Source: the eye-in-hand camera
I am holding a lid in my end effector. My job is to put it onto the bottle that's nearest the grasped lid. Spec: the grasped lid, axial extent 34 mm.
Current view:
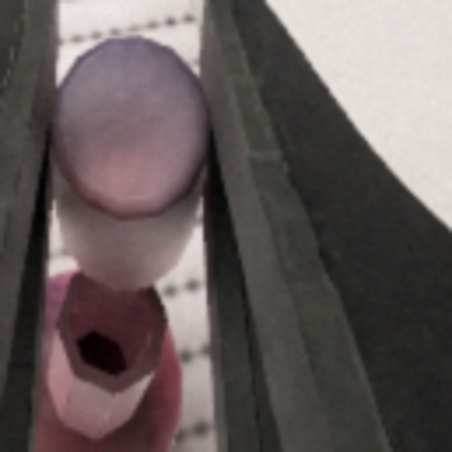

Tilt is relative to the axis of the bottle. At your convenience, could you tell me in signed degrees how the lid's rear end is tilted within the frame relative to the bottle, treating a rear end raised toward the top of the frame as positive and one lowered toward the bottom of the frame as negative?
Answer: -5.6°
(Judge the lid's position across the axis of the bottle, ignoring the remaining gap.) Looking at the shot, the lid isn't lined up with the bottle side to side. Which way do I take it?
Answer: Left
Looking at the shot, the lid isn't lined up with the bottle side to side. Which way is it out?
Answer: Right
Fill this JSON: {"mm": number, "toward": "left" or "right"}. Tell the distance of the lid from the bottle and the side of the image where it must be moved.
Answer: {"mm": 1.0, "toward": "left"}
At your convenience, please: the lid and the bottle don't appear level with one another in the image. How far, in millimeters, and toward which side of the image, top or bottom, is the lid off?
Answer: Toward the top, 9.8 mm
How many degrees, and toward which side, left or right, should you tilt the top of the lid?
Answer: 4.3 degrees, right
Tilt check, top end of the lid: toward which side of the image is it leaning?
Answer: Left
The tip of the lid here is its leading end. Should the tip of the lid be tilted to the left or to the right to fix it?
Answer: The tip should be tilted to the left.
